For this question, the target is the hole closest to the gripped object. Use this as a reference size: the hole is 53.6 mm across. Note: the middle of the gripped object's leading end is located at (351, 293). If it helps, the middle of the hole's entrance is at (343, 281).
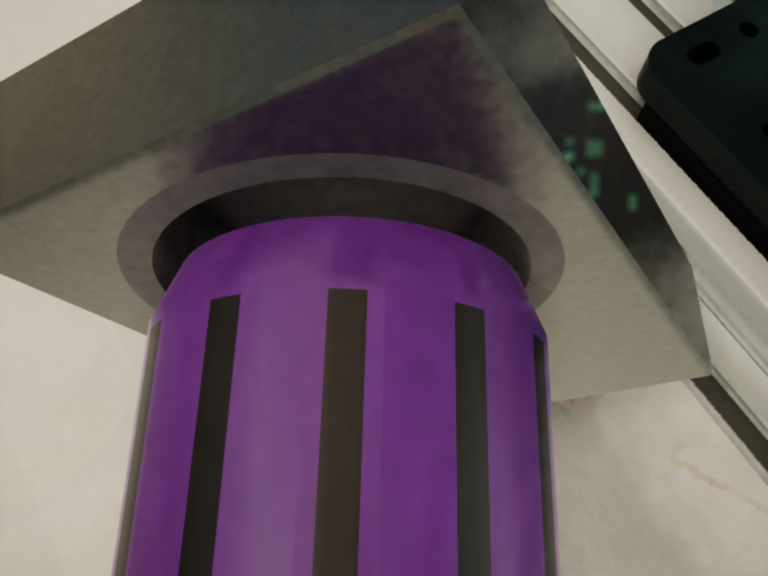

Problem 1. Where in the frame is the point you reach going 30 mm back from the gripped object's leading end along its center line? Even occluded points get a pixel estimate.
(342, 519)
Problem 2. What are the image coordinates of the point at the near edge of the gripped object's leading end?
(354, 213)
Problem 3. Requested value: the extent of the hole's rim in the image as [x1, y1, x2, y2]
[152, 177, 530, 348]
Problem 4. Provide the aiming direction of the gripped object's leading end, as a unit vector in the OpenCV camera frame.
[0.02, -0.92, 0.38]
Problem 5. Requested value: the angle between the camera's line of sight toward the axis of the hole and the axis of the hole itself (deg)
64°
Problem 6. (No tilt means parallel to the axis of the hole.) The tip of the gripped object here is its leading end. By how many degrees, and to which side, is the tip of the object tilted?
2° to the right
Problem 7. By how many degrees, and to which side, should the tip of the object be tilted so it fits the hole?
2° to the left
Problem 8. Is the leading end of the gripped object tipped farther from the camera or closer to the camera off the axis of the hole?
closer
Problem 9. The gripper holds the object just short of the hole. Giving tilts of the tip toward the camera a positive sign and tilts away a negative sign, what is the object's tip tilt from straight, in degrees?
+3°
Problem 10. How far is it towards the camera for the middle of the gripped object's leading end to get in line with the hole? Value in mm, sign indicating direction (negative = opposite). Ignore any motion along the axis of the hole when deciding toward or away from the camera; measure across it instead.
-4.2
